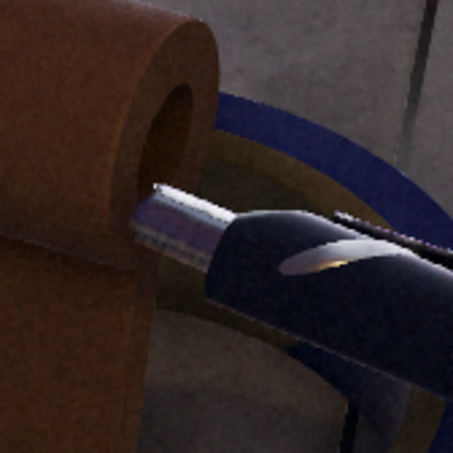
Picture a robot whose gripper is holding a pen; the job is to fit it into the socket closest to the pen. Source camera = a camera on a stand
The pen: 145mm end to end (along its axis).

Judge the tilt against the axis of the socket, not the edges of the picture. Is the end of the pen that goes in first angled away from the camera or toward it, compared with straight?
toward

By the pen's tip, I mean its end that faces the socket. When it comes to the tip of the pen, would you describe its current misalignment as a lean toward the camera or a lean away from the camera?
Toward

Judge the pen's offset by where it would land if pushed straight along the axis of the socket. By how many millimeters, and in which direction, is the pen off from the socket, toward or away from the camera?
8.0 mm toward the camera

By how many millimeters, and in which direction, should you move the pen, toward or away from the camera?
8.0 mm away from the camera

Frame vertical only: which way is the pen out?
Toward the bottom

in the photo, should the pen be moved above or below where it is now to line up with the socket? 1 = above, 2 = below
1

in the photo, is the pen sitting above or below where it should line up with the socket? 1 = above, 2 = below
2

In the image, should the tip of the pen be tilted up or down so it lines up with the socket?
down

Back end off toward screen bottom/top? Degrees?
Toward screen bottom, 6°
